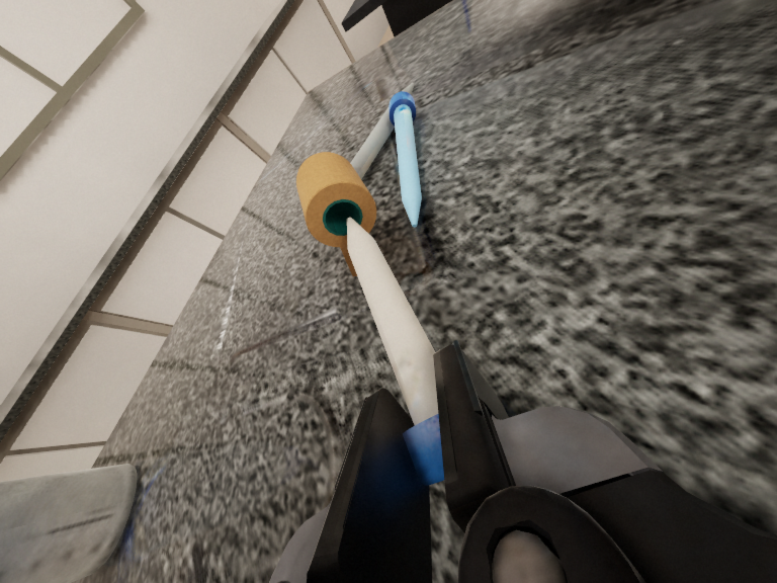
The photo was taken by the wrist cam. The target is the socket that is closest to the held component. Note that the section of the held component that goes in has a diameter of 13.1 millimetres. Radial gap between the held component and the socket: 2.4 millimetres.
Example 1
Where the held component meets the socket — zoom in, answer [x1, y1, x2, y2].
[290, 160, 410, 280]
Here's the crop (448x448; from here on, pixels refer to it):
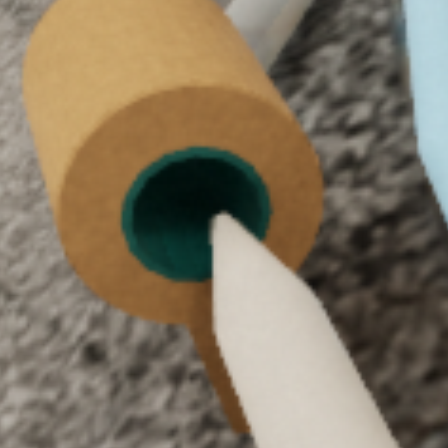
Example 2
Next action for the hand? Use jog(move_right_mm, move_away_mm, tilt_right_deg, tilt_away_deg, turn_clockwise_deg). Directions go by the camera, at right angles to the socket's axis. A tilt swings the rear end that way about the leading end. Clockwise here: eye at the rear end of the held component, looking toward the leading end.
jog(-2.7, -0.1, 0, -1, 0)
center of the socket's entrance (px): (198, 218)
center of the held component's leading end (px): (222, 222)
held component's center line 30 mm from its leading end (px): (288, 366)
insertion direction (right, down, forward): [-0.36, -0.73, 0.58]
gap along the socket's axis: 0.29 cm
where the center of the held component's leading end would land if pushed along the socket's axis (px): (216, 211)
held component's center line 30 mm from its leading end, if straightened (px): (289, 364)
